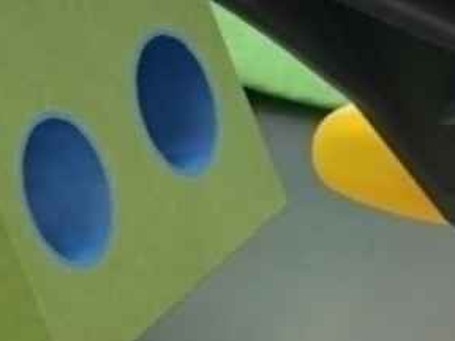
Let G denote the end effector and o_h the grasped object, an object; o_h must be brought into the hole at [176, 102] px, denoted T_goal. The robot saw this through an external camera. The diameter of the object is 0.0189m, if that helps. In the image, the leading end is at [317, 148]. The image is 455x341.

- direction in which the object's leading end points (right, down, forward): [-0.93, -0.08, 0.35]
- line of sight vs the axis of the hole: 58°
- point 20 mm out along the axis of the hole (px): [295, 72]
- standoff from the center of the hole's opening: 0.0173 m
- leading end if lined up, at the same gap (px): [279, 76]
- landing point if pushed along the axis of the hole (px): [215, 173]
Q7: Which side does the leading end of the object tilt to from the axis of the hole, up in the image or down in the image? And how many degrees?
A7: 16° up
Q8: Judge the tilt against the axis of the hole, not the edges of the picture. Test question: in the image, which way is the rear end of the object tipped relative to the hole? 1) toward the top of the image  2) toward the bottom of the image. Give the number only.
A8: 2
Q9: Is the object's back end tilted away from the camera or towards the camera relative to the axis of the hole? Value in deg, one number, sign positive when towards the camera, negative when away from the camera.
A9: -5
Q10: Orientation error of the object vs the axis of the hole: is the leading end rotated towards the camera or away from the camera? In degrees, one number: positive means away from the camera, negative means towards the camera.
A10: -5
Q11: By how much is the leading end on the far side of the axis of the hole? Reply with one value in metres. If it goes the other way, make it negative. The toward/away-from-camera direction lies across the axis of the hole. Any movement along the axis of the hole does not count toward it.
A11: 0.0054
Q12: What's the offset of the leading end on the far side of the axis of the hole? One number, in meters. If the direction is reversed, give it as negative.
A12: 0.0054
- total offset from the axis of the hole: 0.0123 m
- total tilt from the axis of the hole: 17°
